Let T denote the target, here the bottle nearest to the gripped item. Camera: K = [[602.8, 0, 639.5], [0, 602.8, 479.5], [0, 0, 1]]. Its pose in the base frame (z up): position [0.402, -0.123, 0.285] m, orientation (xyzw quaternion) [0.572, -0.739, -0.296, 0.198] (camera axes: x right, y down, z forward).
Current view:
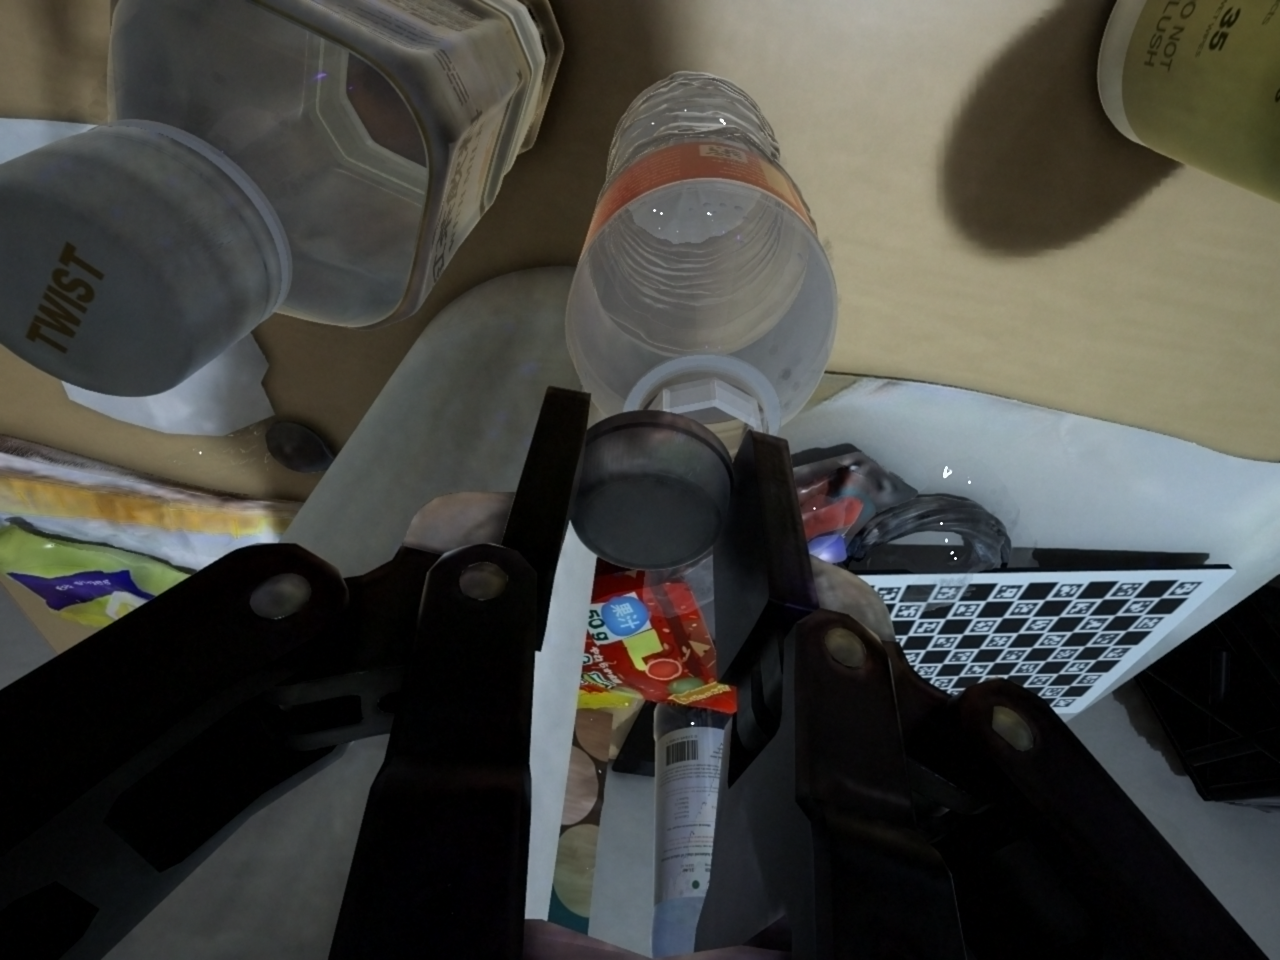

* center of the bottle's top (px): (702, 454)
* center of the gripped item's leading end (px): (650, 476)
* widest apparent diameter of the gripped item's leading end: 165 px
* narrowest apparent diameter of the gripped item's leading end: 121 px
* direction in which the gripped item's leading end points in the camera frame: [0.07, -0.70, 0.71]
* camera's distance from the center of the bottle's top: 11.2 cm
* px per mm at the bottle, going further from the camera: 4.2
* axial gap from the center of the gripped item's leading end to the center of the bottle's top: 6.5 mm
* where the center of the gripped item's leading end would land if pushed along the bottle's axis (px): (651, 453)
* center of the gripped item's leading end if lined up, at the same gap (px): (703, 477)
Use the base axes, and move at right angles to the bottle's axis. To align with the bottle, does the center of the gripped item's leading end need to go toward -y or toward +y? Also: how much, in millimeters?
9.0 mm -y
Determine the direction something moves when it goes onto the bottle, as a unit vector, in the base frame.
[0.00, 0.00, -1.00]
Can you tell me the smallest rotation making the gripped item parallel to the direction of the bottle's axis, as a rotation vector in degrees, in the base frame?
[2, 3, 0]
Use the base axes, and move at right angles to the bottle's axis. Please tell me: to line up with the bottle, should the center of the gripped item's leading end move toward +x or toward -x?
-x
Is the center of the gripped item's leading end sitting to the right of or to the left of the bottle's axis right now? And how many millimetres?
9.4 mm left
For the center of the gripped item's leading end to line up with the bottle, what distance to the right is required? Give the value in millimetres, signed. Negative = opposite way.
9.4
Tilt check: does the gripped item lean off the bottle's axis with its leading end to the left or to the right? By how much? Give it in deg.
1.3° right
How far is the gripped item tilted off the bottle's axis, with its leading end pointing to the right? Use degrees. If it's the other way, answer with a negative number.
1.3
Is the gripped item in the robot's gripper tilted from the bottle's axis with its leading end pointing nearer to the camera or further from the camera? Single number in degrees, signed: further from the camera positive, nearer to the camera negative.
-3.2
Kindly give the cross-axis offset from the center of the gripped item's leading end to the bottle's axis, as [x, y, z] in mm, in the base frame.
[-2.5, -9.0, 0.0]
